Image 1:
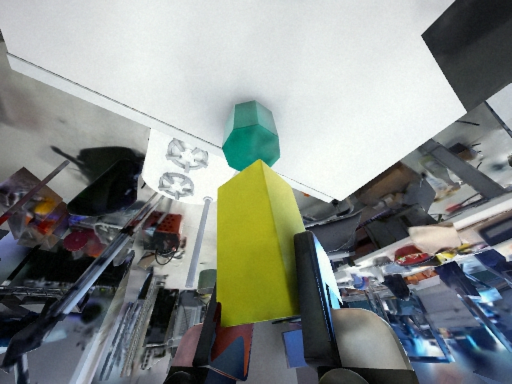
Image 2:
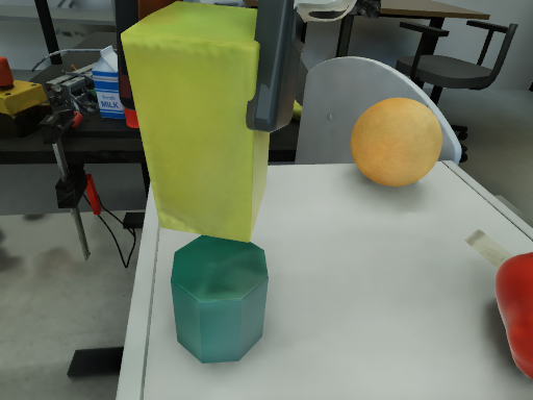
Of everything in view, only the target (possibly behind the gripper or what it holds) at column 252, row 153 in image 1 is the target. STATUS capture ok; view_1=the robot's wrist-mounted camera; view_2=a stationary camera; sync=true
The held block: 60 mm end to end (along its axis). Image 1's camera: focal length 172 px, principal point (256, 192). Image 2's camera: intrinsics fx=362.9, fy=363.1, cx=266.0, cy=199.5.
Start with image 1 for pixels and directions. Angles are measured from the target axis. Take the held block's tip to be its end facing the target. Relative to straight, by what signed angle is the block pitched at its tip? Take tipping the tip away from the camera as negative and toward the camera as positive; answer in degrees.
+6°
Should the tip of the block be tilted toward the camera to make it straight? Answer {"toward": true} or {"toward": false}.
{"toward": false}
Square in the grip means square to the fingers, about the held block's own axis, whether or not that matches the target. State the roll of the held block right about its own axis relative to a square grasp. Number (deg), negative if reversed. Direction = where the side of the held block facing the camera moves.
-6
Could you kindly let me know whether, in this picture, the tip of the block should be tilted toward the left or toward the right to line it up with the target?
The tip should be tilted toward the right.
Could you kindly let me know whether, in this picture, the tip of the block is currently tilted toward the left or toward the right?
The tip is tilted toward the left.
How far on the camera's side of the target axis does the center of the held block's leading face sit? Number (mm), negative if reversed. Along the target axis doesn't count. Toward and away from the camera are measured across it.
-1.8
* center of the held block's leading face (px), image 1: (255, 186)
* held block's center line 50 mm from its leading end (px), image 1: (271, 287)
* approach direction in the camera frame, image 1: [-0.05, -0.73, 0.68]
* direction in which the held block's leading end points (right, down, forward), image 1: [-0.13, -0.79, 0.60]
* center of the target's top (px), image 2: (220, 263)
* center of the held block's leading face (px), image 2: (216, 205)
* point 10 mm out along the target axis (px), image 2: (220, 244)
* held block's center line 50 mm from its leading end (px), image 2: (209, 61)
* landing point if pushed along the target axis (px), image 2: (217, 266)
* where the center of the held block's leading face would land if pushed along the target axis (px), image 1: (252, 155)
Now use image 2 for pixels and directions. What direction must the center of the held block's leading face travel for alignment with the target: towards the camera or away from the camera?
away
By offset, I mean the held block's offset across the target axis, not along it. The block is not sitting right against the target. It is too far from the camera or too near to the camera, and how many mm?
Too near to the camera, by 1.4 mm.
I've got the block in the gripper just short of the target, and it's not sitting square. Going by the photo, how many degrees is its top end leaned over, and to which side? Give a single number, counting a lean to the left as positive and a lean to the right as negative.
2°
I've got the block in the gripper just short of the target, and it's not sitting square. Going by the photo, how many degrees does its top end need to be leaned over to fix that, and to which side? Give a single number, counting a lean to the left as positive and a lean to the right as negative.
-2°
